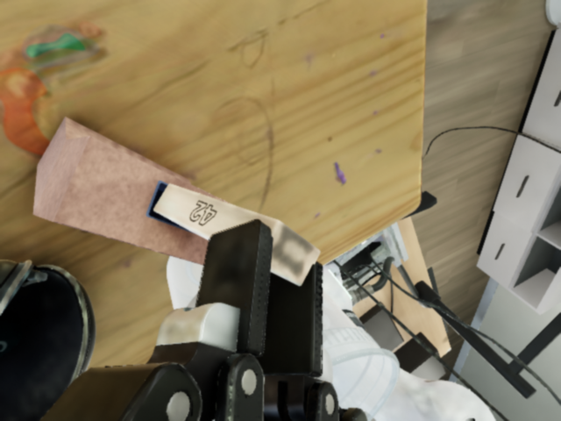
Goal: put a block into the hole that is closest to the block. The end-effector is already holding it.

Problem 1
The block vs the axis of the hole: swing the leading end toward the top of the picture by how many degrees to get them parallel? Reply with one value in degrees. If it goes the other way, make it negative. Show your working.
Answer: Leading end at (181, 209)
50 mm back along its center line: (245, 236)
If it were straight, that would be at (254, 220)
The difference has a component of 17.3 px toward the bottom of the picture
At about 2.71 px/mm, that's 17.3 / 2.71 = 6.4 mm
Its rear end leans asin(6.4 / 50) = 7° that way, so its leading end points toward the top of the picture
Answer: -7
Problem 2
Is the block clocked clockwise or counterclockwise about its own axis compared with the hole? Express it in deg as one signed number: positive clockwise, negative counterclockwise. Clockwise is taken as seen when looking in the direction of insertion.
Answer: 8
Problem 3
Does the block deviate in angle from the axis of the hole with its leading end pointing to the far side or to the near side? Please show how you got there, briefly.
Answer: Leading end at (181, 209)
50 mm back along its center line: (245, 236)
If it were straight, that would be at (254, 220)
The difference has a component of 5.3 px to the near side
At about 1.99 px/mm, that's 5.3 / 1.99 = 2.7 mm
Its rear end leans asin(2.7 / 50) = 3° that way, so its leading end points to the far side
Answer: Far side
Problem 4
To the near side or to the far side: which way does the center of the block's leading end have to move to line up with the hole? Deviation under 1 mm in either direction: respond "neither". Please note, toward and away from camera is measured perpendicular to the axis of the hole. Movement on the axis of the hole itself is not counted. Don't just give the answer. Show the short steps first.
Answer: Leading end at (181, 209), hole at (179, 208)
Gap along the axis ≈ 2.3 mm
Pushed straight in, it lands at (179, 208)
Its miss has a component of 0.4 px to the far side
Scale that way ≈ 1.88 px/mm
Offset = 0.4 / 1.88 = 0.2 mm
Answer: neither
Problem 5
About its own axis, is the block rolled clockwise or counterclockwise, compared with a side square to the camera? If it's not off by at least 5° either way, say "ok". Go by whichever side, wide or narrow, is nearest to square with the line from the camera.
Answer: Clockwise
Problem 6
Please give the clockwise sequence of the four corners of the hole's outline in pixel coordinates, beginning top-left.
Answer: (160, 182), (206, 202), (195, 232), (148, 215)
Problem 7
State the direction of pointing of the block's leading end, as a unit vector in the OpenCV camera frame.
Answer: [-0.67, -0.20, 0.72]
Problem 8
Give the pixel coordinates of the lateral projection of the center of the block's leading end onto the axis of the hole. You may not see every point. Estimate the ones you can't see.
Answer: (181, 209)
